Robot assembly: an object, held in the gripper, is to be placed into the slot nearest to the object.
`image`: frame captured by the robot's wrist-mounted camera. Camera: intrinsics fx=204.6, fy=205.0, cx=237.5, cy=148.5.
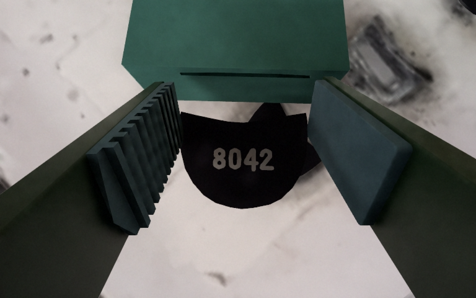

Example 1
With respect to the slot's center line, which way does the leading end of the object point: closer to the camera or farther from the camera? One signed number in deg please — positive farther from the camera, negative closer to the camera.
-9
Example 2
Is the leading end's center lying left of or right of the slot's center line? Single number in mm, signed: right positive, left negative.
0
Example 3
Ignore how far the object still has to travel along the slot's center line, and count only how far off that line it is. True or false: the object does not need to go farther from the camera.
True
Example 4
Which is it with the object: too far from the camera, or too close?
Too far from the camera, 4 mm.
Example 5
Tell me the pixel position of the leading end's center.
[243, 111]
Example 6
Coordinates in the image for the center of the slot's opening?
[245, 74]
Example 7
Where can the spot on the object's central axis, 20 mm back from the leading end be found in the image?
[242, 159]
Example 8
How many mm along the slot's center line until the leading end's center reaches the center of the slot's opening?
14 mm
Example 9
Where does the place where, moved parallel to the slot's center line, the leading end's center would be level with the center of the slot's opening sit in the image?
[244, 80]
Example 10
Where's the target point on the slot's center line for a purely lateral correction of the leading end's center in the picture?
[244, 107]
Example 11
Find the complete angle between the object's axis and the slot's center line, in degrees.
9
